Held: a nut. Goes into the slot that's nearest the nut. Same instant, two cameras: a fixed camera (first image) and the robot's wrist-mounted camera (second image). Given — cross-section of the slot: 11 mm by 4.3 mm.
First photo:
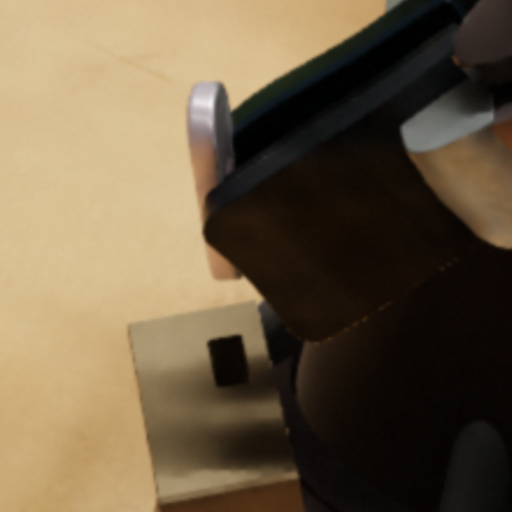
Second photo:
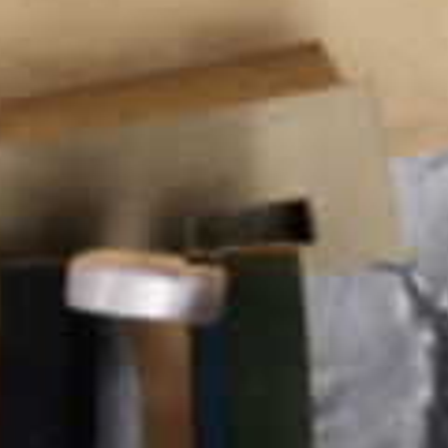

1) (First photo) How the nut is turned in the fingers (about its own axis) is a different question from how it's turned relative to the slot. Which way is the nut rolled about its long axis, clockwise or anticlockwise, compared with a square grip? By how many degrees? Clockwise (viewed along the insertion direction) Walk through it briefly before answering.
Across its leading end, its midline runs from [219, 271] to [246, 271]
Square in the fingers, that would run from [218, 273] to [246, 269]
So it's rolled about 10° clockwise
Answer: Clockwise, 10°
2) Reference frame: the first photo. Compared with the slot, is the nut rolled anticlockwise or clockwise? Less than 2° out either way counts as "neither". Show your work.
Across its leading end, its midline runs from [219, 271] to [246, 271]
Matched to the slot, that would run from [218, 273] to [246, 268]
So it's rolled about 16° clockwise
Answer: Clockwise
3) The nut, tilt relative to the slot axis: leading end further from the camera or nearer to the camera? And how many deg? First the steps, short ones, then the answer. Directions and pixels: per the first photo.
Leading end at [232, 271]
20 mm back along its center line: [208, 121]
If it were straight, that would be at [207, 121]
The difference has a component of 0.0 px further from the camera
At about 4.26 px/mm, that's 0.0 / 4.26 = 0.0 mm
Its back end leans asin(0.0 / 20) = 0° that way
Answer: 0°
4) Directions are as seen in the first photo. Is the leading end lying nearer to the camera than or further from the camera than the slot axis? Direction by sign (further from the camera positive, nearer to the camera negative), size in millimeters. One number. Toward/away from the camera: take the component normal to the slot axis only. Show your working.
Leading end at [232, 271], slot at [229, 360]
Gap along the axis ≈ 16.4 mm
Pushed straight in, it lands at [252, 389]
Its miss has a component of 32.1 px nearer to the camera
Scale that way ≈ 4.56 px/mm
Offset = 32.1 / 4.56 = 7.0 mm
Answer: -7.0
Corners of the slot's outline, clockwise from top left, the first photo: [206, 340], [241, 333], [252, 381], [216, 388]
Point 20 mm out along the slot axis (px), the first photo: [204, 218]
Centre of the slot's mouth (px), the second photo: [251, 231]
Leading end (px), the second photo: [163, 275]
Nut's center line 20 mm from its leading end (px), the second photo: [144, 289]
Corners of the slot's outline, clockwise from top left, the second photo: [184, 218], [309, 195], [318, 244], [193, 267]
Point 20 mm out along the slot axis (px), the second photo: [250, 234]
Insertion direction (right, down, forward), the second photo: [0.09, 0.23, 0.97]
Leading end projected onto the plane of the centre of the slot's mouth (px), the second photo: [174, 268]
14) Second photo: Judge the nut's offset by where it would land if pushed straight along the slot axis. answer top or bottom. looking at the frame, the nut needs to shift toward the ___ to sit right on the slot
top
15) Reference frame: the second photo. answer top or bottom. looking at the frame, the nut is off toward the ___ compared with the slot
bottom
